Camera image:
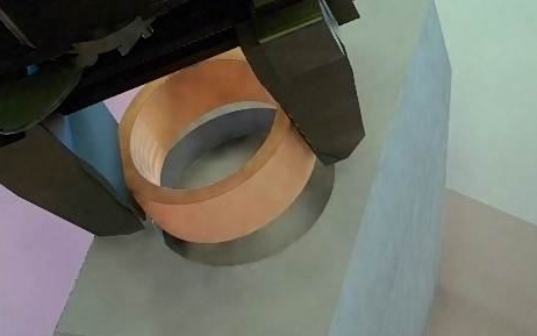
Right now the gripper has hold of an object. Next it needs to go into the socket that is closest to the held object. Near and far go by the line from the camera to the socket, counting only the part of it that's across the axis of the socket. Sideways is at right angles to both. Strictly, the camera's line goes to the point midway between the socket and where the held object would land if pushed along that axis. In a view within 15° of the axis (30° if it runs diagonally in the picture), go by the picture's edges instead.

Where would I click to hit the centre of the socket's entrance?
[241, 183]
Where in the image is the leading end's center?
[229, 163]
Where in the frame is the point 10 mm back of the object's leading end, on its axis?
[211, 136]
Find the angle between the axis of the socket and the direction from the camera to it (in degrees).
39
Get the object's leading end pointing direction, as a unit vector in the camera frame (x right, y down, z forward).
[0.32, 0.58, 0.75]
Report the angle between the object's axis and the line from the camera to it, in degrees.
42
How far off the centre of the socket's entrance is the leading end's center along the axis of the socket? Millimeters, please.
7.5 mm
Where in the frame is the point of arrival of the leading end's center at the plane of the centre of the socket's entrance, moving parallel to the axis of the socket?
[239, 183]
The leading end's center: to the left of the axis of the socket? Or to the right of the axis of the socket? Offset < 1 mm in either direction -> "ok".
ok
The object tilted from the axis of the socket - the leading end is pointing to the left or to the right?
right
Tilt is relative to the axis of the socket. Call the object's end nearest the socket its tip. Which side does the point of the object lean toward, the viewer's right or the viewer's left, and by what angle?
The viewer's right, 6°
